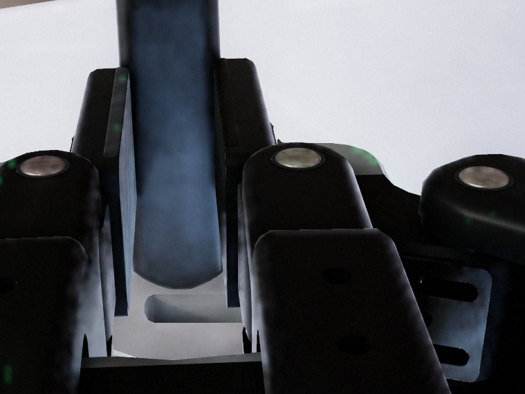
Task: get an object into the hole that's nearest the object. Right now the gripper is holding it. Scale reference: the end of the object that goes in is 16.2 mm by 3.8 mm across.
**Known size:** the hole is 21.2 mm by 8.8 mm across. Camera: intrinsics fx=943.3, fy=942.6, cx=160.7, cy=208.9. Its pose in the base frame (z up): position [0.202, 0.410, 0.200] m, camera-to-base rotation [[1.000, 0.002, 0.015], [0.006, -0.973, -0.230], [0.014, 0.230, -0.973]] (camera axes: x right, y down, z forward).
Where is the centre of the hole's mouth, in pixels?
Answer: (205, 308)
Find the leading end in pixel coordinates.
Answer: (180, 287)
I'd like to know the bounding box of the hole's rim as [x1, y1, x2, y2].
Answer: [144, 294, 268, 322]
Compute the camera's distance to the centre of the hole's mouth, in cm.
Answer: 16.3 cm
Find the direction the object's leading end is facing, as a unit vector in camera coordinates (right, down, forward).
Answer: [0.05, 0.87, 0.48]
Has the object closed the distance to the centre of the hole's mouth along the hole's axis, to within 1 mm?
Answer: no
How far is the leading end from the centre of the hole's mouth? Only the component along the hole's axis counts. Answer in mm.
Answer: 4 mm
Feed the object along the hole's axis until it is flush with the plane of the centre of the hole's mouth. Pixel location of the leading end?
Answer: (179, 306)
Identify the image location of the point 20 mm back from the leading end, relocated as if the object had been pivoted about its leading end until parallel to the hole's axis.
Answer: (182, 181)
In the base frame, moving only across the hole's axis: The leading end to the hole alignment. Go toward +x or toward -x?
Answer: +x
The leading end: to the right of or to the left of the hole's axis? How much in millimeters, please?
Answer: 4 mm left
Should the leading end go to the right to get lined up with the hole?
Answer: yes
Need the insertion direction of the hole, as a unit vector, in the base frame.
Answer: [0.00, -0.97, -0.25]
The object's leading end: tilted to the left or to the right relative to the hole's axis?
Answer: right
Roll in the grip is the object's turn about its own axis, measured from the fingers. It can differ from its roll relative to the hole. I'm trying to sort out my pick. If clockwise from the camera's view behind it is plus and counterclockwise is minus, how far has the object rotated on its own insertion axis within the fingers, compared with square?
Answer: 2°
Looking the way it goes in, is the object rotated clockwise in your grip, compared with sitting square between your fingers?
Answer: Yes
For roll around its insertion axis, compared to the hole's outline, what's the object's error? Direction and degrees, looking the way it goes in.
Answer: Clockwise 3°
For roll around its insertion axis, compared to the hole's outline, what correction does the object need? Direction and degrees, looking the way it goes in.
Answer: Counterclockwise 3°
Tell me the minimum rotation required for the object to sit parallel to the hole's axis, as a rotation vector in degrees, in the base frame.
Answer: [-1, 1, -3]
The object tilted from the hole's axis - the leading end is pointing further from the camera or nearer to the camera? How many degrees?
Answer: 2° further
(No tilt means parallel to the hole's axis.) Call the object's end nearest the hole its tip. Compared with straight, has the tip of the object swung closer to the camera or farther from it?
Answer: farther
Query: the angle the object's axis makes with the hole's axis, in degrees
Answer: 3
